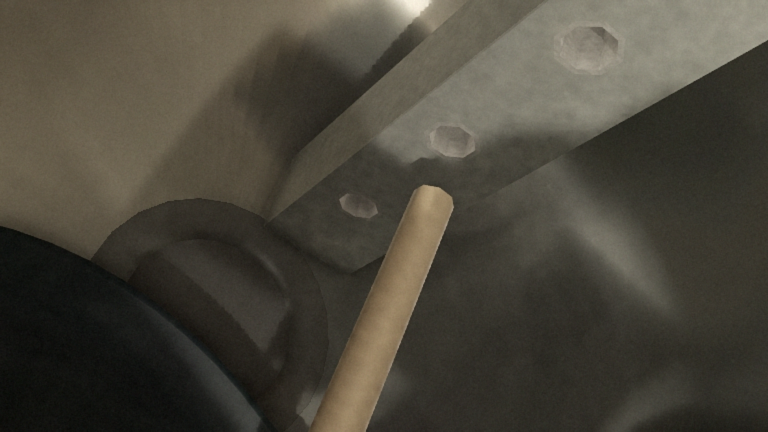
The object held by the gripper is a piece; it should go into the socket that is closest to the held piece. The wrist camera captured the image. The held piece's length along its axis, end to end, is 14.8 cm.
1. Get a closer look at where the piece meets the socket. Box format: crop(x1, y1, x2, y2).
crop(280, 80, 610, 410)
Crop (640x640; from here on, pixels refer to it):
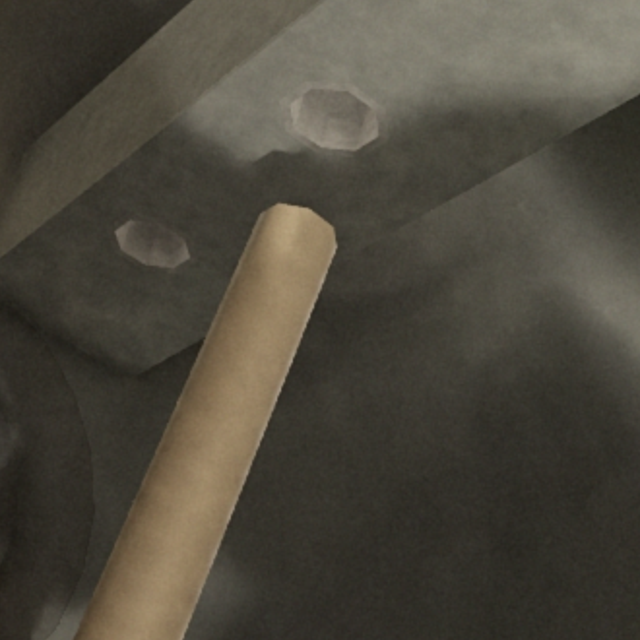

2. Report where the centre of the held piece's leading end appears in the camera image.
(298, 230)

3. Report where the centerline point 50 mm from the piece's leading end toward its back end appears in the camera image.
(158, 568)

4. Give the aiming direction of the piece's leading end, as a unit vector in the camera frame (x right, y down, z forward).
[0.35, -0.77, 0.53]

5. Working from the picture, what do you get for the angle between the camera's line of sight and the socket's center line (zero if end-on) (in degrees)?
49°

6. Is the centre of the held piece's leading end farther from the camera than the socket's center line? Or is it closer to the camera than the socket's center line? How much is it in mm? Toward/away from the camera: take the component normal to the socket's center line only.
Closer, 4.8 mm

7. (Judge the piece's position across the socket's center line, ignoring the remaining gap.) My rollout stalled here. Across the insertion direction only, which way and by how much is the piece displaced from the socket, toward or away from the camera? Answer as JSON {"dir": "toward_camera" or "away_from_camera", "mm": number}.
{"dir": "toward_camera", "mm": 4.8}

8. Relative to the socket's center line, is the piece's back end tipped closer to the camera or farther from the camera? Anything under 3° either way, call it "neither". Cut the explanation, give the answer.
neither

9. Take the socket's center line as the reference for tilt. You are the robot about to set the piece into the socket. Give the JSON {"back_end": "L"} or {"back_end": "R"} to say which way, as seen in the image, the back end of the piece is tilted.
{"back_end": "L"}

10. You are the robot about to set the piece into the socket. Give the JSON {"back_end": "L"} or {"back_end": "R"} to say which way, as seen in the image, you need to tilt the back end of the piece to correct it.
{"back_end": "R"}
